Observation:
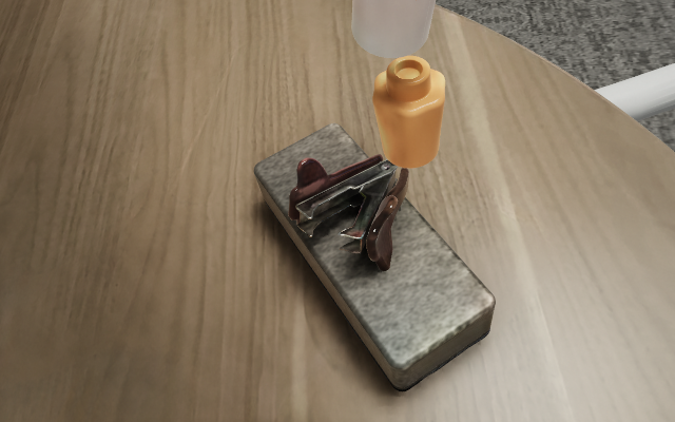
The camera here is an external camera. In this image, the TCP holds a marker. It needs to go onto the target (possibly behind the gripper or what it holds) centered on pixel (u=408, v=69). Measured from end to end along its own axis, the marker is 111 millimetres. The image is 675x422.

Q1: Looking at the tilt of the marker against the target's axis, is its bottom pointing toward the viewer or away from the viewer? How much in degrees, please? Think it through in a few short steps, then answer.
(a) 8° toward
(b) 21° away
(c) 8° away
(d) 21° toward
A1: If it were straight, the marker would be seen about 52° from end-on
It's seen about 44° from end-on
Its top leans 52 - 44 = 8° toward the viewer, so its bottom points away from the viewer
Final answer: c

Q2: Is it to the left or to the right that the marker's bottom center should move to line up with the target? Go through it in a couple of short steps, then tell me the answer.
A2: Bottom at [390, 28], target at [408, 69]
Gap along the axis ≈ 12.5 mm
Pushed straight on, it lands at [392, 71]
Its miss has a component of 15.6 px to the left
Scale that way ≈ 4.12 px/mm
Offset = 15.6 / 4.12 = 3.8 mm
Final answer: right

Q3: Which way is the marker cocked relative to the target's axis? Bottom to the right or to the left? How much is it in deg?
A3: 8° left

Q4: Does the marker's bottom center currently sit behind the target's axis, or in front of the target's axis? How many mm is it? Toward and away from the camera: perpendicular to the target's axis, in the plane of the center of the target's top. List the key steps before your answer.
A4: Bottom at [390, 28], target at [408, 69]
Gap along the axis ≈ 12.5 mm
Pushed straight on, it lands at [392, 71]
Its miss has a component of 0.8 px toward the viewer
Scale that way ≈ 2.79 px/mm
Offset = 0.8 / 2.79 = 0.3 mm
Final answer: 0.3 mm in front
